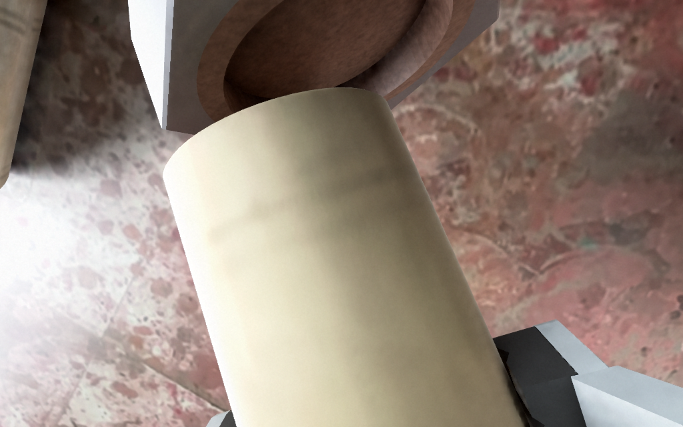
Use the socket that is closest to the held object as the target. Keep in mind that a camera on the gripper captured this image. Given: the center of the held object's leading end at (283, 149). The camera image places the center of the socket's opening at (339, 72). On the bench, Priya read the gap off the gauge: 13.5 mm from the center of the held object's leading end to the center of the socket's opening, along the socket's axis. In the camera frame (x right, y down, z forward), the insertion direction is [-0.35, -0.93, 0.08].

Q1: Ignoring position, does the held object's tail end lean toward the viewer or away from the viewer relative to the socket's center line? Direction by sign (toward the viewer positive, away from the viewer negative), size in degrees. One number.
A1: -2
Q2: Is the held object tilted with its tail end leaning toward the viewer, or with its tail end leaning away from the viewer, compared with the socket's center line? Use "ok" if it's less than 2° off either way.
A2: ok
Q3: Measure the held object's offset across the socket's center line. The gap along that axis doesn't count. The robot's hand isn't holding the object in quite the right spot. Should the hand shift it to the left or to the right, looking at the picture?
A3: It should shift it to the right.
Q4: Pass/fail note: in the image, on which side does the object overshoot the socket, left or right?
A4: Left
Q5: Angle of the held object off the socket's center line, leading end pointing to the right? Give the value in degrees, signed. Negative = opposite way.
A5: 0
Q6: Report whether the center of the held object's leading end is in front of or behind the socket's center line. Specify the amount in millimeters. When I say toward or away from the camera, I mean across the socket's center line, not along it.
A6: behind, 0.3 mm
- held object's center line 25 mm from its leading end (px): (317, 241)
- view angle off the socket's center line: 62°
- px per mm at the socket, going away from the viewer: 2.1
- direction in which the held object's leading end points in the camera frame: [-0.35, -0.93, 0.05]
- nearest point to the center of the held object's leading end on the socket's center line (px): (358, 120)
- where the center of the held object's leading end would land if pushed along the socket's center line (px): (266, 102)
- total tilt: 2°
